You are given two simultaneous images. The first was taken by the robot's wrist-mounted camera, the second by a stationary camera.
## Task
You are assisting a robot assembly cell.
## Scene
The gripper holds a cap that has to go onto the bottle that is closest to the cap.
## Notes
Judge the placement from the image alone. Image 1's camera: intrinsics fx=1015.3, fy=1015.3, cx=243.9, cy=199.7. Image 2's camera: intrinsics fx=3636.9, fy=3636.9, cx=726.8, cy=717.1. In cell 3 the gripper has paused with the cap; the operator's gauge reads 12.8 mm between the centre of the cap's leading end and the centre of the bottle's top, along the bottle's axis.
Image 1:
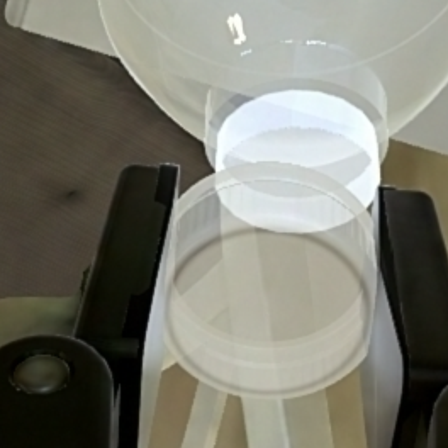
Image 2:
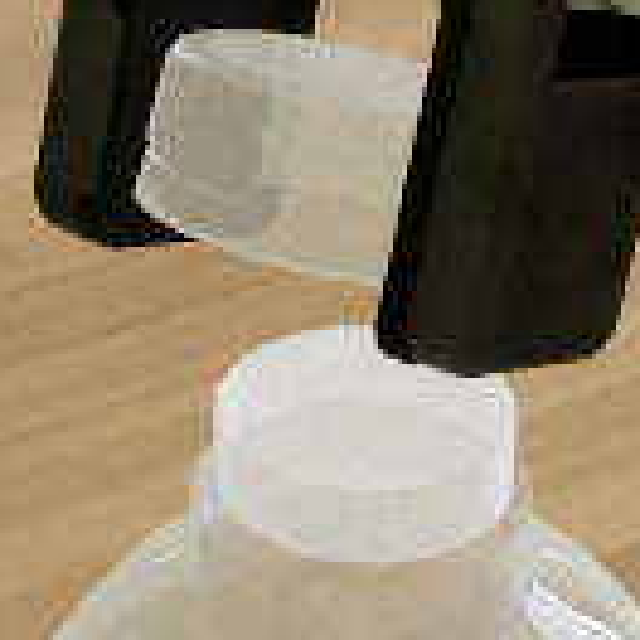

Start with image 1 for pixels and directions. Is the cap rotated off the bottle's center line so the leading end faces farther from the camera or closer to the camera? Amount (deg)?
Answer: farther, 21°
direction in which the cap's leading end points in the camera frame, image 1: [0.03, -0.50, 0.87]
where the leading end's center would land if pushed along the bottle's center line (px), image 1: (269, 181)
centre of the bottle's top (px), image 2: (366, 404)
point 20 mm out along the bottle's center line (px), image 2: (370, 161)

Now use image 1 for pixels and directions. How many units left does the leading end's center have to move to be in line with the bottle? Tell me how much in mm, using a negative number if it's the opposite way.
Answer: -3.6

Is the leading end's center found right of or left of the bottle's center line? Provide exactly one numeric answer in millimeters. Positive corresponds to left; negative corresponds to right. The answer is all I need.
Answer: 3.6
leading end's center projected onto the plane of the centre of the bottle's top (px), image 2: (328, 386)
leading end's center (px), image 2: (329, 234)

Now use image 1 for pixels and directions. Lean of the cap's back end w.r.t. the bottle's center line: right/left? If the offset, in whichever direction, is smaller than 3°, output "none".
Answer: none

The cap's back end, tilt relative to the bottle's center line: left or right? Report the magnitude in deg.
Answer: 0°
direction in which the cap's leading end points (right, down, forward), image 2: [-0.23, 0.92, 0.31]
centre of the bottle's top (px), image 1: (296, 183)
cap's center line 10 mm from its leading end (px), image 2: (357, 96)
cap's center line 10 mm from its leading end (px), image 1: (267, 307)
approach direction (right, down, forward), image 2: [-0.07, 0.79, 0.61]
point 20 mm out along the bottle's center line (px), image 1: (298, 311)
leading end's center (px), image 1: (268, 260)

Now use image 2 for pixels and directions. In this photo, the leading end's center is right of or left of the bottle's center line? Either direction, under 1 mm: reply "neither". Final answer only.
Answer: left
